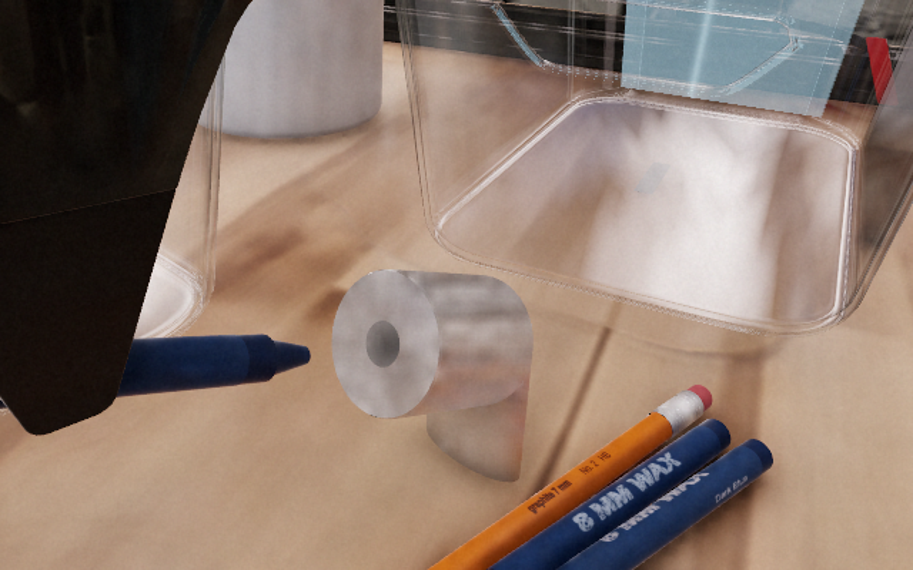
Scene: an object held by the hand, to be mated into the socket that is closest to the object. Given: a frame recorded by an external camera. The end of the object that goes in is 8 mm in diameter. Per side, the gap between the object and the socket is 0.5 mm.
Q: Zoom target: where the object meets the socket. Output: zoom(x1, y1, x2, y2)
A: zoom(140, 190, 440, 490)
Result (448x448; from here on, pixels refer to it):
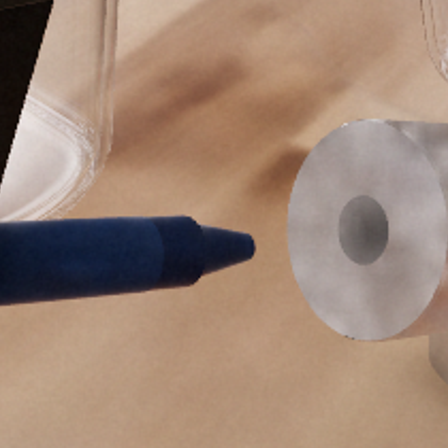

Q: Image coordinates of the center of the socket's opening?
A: (362, 230)

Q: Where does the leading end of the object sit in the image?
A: (248, 246)

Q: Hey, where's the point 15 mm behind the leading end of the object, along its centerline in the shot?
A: (140, 254)

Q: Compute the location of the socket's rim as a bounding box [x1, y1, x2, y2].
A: [338, 195, 388, 264]

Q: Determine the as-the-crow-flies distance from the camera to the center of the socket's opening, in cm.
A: 15.7 cm

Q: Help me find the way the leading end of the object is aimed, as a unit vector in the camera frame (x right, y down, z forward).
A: [0.63, 0.01, 0.78]

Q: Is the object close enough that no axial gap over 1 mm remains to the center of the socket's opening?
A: no

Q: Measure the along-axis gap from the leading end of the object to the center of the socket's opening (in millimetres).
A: 18.4

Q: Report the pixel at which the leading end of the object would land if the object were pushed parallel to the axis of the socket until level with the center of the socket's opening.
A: (358, 241)

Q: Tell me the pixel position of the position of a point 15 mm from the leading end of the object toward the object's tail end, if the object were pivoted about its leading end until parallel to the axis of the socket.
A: (141, 252)

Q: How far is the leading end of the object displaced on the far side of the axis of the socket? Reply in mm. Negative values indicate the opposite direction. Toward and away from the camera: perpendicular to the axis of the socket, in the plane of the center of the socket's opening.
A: 0.9

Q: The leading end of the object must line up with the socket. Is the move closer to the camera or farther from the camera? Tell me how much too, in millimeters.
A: 0.9 mm closer

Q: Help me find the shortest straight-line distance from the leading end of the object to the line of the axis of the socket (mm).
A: 1.6
